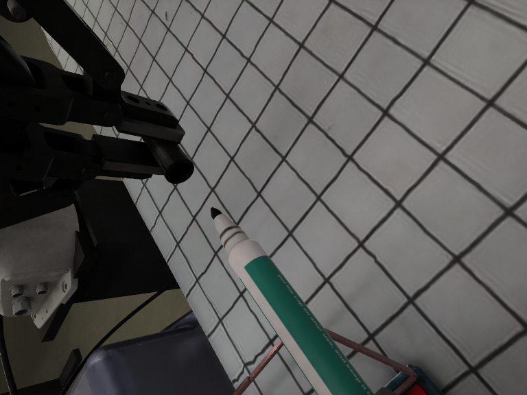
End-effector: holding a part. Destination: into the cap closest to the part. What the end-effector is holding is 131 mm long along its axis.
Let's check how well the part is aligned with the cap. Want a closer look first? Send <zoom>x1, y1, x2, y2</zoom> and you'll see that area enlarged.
<zoom>150, 150, 270, 270</zoom>
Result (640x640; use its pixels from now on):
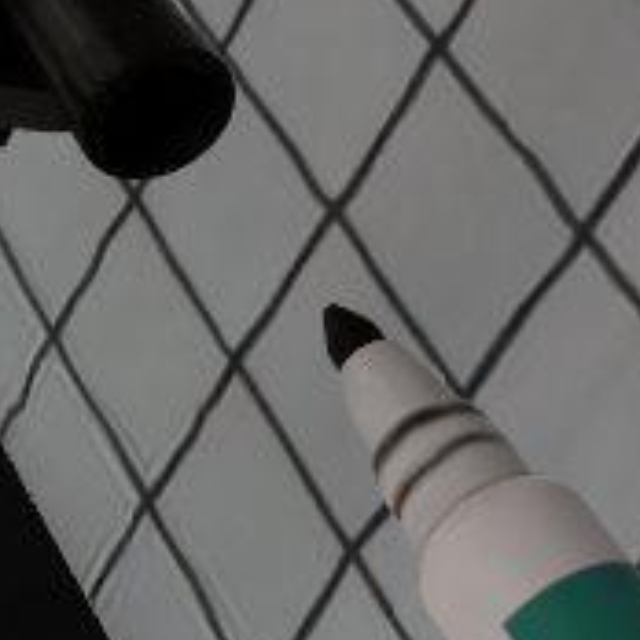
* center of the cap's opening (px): (162, 118)
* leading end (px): (329, 309)
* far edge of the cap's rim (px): (188, 155)
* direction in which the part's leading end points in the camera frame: [-0.54, -0.64, 0.55]
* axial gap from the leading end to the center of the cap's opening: 26 mm
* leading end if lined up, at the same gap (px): (280, 288)
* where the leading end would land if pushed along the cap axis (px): (211, 143)
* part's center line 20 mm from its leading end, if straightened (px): (435, 457)
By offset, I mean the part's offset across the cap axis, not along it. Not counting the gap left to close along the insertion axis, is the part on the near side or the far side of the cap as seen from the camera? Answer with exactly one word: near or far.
far
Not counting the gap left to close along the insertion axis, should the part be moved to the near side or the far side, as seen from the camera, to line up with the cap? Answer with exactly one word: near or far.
near
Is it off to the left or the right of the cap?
right
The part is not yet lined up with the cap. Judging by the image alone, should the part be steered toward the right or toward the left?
Toward the left
